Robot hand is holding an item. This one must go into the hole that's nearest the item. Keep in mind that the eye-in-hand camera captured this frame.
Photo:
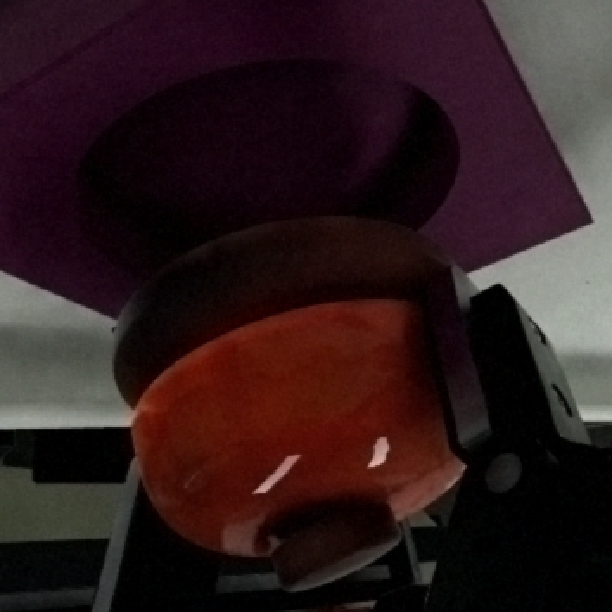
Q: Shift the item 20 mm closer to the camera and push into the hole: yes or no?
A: No. Swing the item's rear end 7° farther from the camera, pivoting on its leading end. Then make that move, and push it straight in.
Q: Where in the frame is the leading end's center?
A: (293, 331)
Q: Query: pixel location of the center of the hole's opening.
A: (272, 199)
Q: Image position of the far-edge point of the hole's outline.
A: (288, 287)
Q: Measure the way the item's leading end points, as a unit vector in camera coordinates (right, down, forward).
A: [-0.19, -0.74, 0.65]
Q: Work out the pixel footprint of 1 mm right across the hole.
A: 5.1
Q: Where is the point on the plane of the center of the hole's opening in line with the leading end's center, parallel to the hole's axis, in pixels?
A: (279, 252)
